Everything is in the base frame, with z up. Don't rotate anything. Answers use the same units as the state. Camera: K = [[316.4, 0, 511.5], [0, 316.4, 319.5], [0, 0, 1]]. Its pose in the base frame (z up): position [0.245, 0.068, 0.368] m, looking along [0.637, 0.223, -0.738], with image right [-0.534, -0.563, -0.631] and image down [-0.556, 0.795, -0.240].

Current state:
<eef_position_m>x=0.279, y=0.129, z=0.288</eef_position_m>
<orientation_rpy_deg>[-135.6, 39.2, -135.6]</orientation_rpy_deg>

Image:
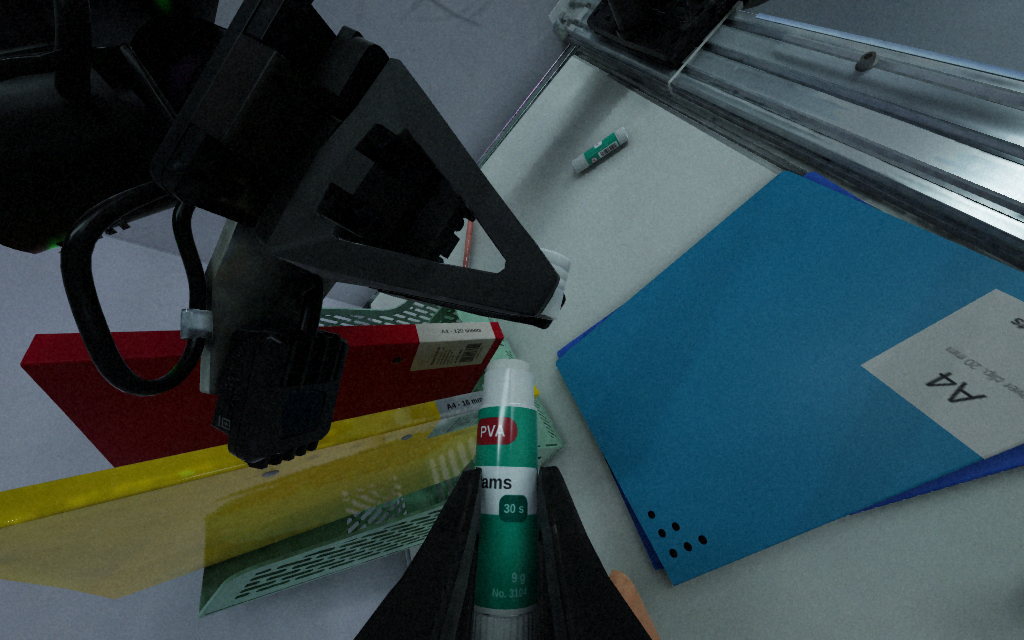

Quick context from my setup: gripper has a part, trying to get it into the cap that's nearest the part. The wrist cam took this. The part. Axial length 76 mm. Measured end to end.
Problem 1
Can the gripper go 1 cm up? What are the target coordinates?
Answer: x=0.279, y=0.129, z=0.298
